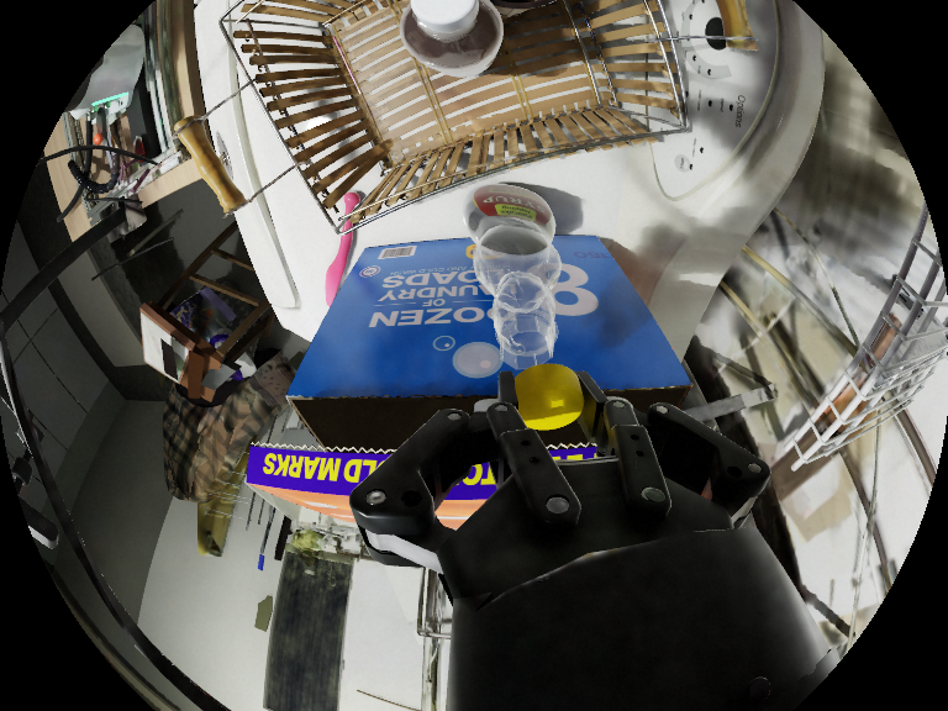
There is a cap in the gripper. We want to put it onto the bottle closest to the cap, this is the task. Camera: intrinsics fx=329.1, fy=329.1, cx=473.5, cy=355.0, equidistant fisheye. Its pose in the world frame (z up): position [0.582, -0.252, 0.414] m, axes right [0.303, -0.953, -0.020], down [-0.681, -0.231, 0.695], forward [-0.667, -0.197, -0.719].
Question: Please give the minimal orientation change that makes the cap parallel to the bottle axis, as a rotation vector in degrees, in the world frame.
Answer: [0, -1, 0]
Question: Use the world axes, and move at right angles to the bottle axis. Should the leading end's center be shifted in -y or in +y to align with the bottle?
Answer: +y
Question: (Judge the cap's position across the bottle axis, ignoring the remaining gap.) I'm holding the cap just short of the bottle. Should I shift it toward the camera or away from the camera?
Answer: I should shift it toward the camera.
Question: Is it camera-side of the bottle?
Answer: No.
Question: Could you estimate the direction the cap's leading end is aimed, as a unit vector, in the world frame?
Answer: [-0.02, 0.01, -1.00]
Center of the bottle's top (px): (527, 350)
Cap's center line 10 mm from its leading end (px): (547, 402)
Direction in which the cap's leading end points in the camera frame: [0.01, -0.68, 0.73]
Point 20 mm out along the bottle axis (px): (531, 379)
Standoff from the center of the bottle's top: 19.9 mm
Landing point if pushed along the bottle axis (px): (540, 359)
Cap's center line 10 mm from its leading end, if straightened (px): (547, 402)
